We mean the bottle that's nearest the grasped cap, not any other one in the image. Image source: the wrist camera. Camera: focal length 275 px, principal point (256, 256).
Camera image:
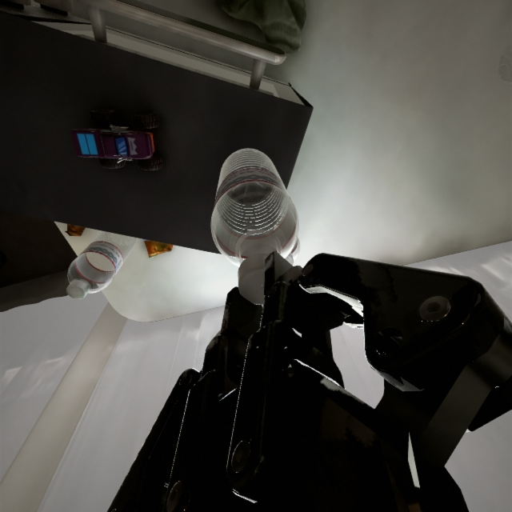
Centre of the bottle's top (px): (258, 250)
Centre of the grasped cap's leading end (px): (261, 273)
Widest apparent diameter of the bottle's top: 46 px
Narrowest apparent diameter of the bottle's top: 40 px
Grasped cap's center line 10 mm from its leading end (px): (262, 283)
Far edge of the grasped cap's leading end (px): (263, 292)
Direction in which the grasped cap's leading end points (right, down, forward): [-0.05, -0.50, 0.87]
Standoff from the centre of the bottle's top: 14.9 mm
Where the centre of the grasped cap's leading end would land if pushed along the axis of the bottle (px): (259, 260)

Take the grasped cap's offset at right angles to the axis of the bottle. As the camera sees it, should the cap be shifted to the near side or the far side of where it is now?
the near side

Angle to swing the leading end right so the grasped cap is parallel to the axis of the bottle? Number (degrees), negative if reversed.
0

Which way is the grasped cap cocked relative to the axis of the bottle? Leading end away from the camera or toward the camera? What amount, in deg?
Away, 1 degree
